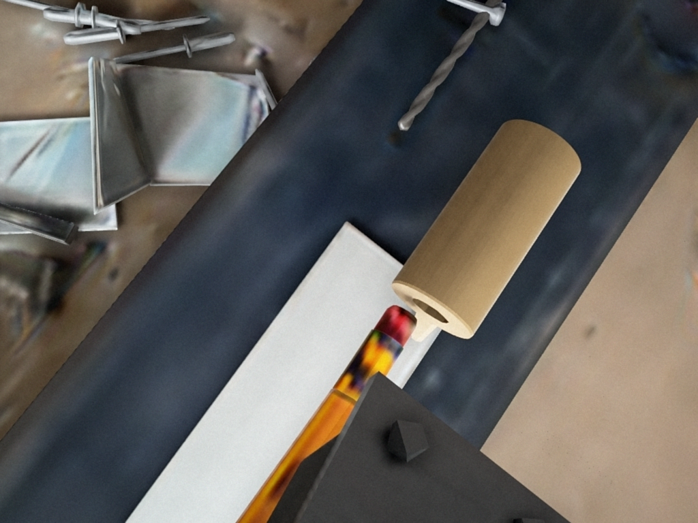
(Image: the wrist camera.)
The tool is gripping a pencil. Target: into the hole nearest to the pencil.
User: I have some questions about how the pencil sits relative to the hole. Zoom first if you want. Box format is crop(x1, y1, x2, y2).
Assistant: crop(320, 240, 480, 400)
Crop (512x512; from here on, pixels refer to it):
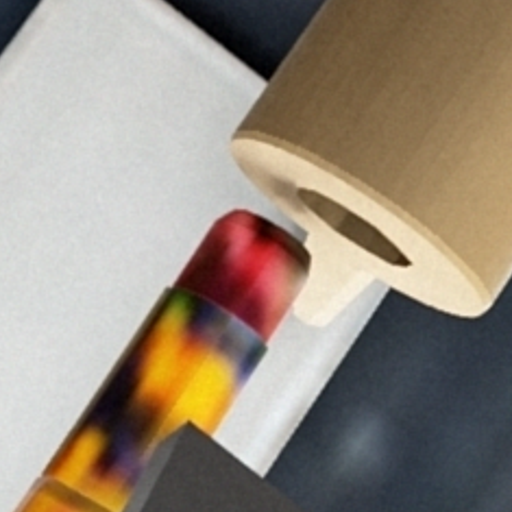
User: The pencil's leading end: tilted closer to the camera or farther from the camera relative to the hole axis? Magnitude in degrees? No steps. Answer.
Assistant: 6° farther
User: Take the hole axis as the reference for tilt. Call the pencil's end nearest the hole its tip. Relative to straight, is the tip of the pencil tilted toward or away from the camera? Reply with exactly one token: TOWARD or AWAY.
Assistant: AWAY
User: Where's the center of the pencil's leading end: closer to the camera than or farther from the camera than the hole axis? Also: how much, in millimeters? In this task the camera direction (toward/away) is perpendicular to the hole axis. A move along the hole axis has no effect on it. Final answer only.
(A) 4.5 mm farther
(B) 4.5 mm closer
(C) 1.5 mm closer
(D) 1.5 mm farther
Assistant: D
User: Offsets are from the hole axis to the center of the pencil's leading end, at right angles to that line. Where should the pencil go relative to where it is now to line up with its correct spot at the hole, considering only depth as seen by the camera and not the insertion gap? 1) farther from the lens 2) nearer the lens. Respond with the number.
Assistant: 2
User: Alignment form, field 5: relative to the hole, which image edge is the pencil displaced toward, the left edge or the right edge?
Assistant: Left edge
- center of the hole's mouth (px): (353, 228)
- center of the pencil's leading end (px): (274, 233)
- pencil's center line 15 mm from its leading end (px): (152, 410)
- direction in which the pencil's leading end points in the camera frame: [0.57, -0.77, 0.30]
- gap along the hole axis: 3.1 mm
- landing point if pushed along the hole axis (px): (299, 197)
